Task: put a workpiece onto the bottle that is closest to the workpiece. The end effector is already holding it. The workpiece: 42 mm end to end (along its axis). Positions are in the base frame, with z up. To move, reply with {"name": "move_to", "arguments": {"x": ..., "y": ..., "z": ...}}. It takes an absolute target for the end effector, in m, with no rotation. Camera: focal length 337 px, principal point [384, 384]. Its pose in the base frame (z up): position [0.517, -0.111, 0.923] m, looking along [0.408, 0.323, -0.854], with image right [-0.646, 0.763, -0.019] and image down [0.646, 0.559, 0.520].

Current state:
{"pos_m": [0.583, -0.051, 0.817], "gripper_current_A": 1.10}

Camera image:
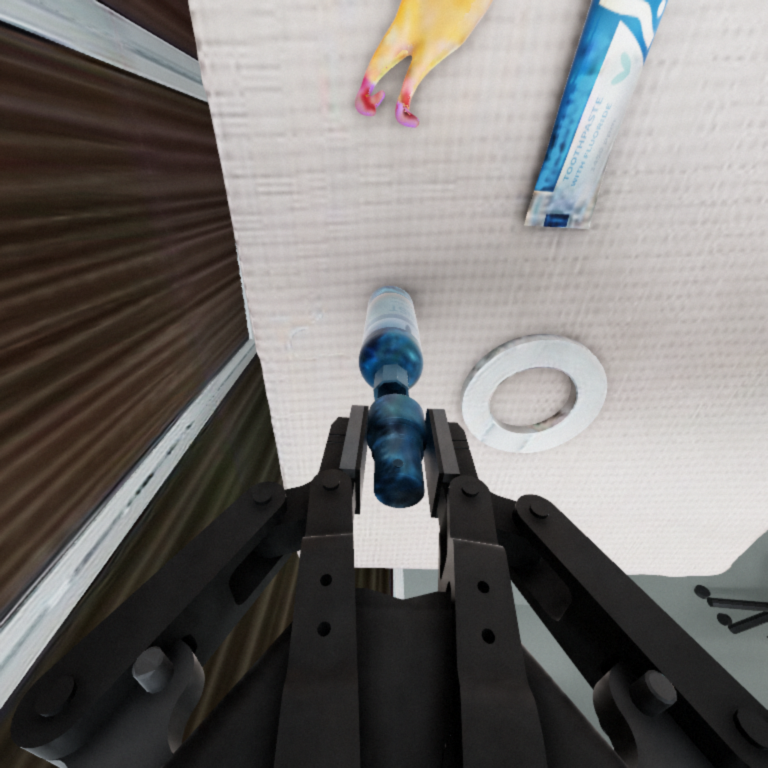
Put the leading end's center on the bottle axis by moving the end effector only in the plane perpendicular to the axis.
{"name": "move_to", "arguments": {"x": 0.588, "y": -0.049, "z": 0.817}}

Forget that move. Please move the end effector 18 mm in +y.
{"name": "move_to", "arguments": {"x": 0.583, "y": -0.033, "z": 0.817}}
